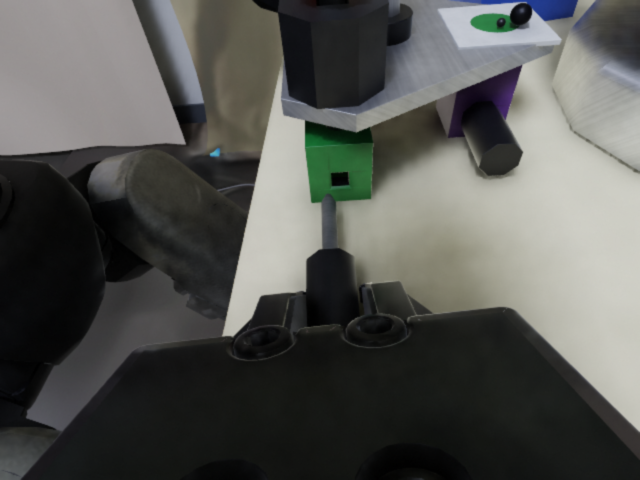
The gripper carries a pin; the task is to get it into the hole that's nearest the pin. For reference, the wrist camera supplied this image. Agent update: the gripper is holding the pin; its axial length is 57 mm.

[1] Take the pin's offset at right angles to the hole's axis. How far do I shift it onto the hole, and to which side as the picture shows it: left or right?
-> 4 mm to the right
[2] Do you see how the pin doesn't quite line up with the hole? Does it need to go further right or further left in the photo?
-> It needs to go further right.
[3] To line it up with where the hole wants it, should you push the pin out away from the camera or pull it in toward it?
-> Pull in
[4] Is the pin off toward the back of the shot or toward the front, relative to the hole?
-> Toward the back
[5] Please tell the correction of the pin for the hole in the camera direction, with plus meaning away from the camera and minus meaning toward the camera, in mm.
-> -1 mm
